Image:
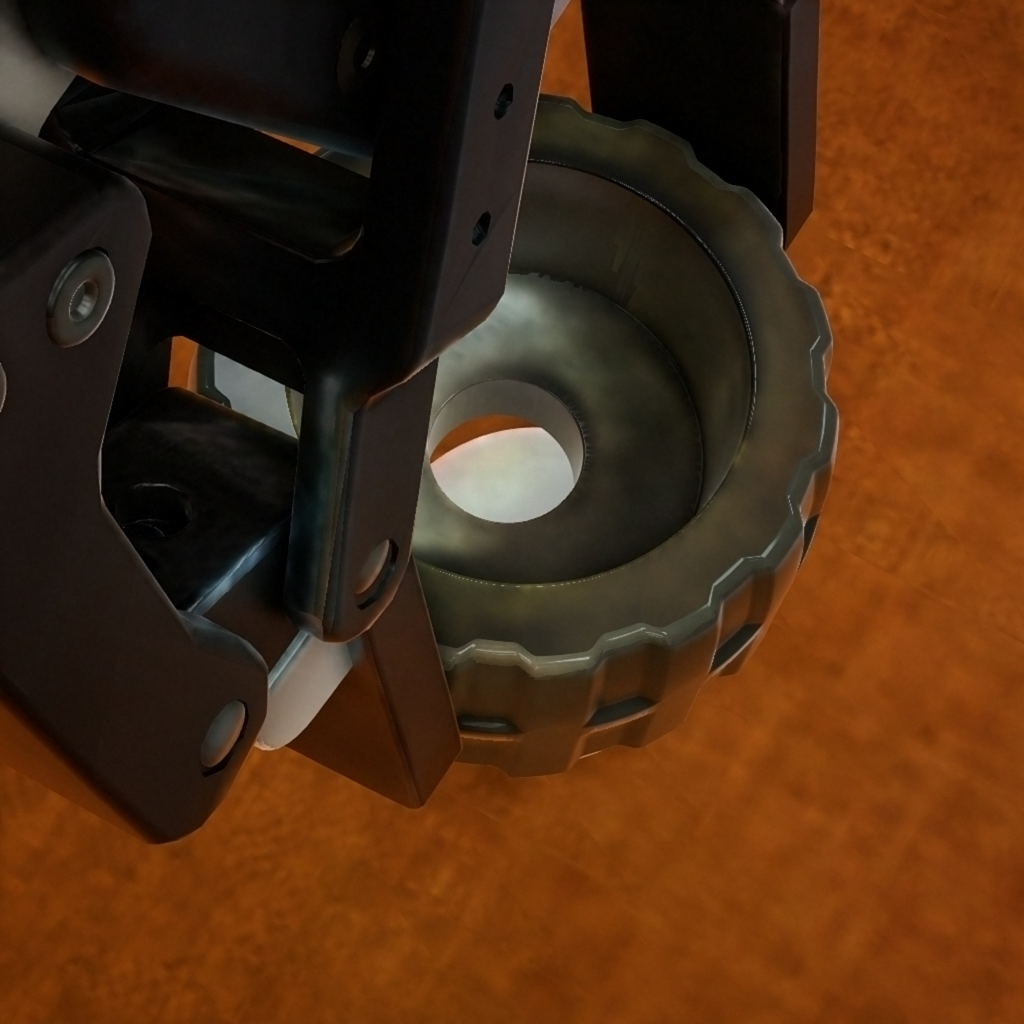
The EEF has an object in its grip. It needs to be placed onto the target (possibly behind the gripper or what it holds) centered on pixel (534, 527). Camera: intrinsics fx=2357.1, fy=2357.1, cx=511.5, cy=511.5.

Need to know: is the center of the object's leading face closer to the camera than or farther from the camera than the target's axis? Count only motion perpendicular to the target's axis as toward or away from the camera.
Farther
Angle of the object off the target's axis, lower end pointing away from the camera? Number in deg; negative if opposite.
4
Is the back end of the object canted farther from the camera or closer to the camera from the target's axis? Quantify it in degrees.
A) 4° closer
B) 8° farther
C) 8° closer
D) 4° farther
A
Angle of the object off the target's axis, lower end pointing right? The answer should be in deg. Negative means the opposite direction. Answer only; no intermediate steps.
-5
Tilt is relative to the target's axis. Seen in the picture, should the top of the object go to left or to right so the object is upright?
left
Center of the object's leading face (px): (499, 487)
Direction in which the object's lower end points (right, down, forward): [-0.07, 0.36, 0.93]
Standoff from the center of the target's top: 5.5 mm
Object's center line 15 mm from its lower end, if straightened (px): (496, 419)
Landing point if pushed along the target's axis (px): (500, 510)
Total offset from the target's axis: 4.1 mm
